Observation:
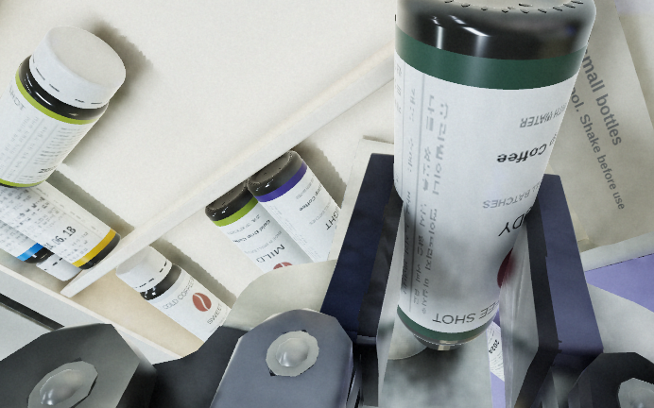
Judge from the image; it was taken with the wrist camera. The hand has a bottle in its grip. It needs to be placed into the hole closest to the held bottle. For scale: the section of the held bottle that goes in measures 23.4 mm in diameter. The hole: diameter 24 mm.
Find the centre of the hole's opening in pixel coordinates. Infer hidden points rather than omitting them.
[391, 315]
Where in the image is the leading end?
[441, 321]
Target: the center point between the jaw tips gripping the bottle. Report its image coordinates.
[458, 203]
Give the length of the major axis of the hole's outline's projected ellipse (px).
96
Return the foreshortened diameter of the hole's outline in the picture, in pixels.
81
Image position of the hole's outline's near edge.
[376, 356]
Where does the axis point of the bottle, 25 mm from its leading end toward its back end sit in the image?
[453, 251]
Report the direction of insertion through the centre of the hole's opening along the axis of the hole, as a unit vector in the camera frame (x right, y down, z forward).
[-0.17, 0.66, 0.73]
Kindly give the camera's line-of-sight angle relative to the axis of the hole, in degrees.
34
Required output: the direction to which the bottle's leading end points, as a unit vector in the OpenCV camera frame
[-0.05, 0.68, 0.73]
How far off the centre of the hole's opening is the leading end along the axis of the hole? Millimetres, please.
3.1 mm
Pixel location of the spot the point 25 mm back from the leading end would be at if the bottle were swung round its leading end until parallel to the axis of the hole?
[468, 253]
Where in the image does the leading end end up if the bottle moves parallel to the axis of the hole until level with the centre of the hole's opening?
[438, 327]
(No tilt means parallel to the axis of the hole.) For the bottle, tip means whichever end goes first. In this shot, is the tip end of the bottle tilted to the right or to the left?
It's tilted to the right.
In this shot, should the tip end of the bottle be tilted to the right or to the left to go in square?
It should be tilted to the left.
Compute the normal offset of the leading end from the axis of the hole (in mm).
12.4
